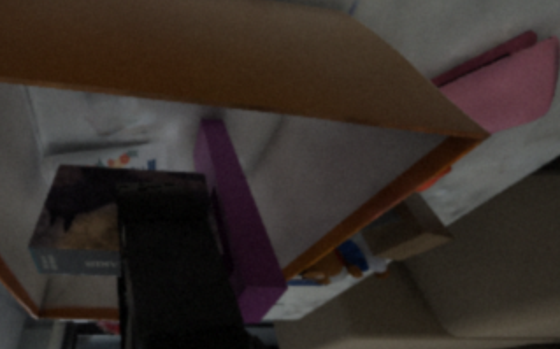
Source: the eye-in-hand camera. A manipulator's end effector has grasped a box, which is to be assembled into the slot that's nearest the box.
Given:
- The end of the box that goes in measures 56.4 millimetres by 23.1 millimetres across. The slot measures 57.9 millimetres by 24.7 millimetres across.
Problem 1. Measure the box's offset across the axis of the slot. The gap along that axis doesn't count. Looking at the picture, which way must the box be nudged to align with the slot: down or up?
Down
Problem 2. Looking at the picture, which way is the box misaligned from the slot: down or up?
Up
